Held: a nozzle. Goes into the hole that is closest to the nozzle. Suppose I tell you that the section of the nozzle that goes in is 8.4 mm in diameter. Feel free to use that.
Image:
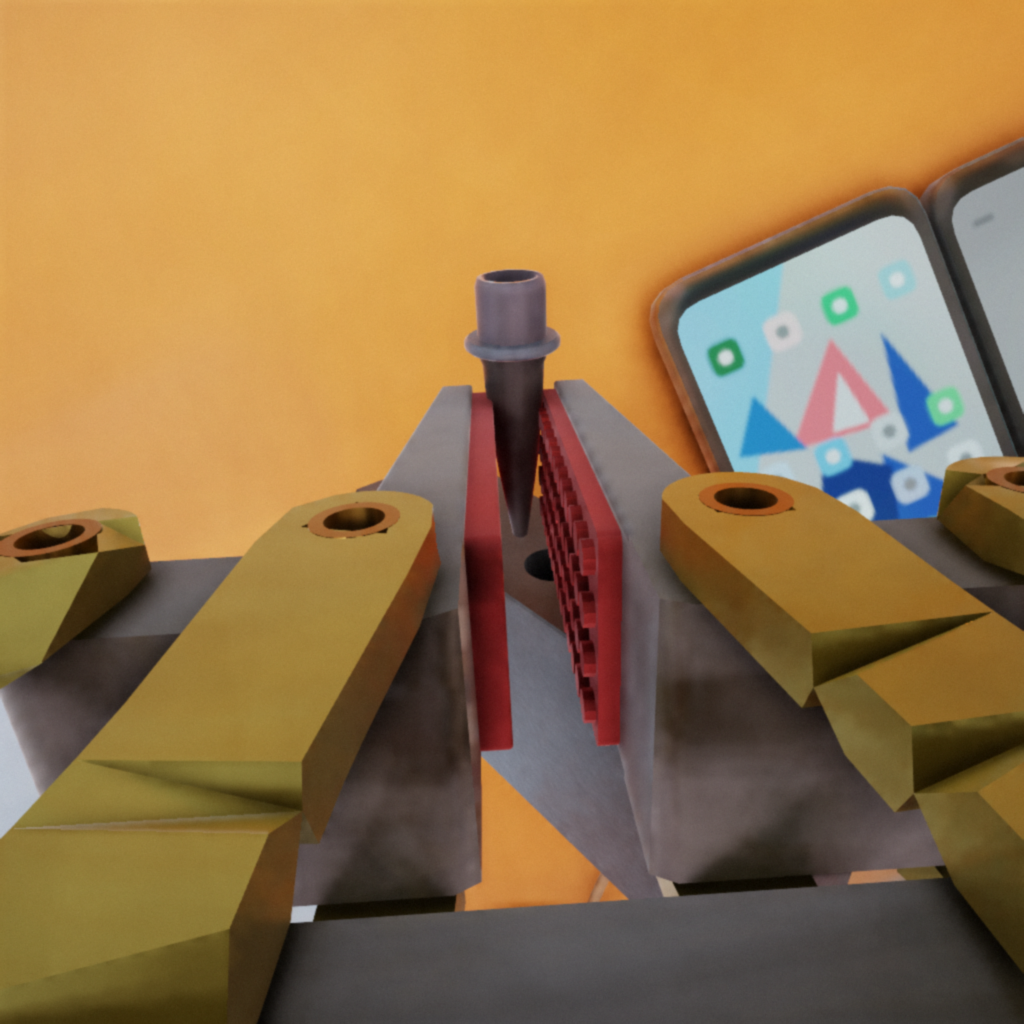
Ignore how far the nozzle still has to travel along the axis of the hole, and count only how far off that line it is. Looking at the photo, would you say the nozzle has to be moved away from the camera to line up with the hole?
Yes
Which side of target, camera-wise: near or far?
Near.
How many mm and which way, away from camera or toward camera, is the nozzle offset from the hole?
4 mm toward the camera.
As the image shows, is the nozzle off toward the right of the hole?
No
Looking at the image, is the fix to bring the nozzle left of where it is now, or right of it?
The fix is to bring it right.
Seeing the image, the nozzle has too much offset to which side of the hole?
The left
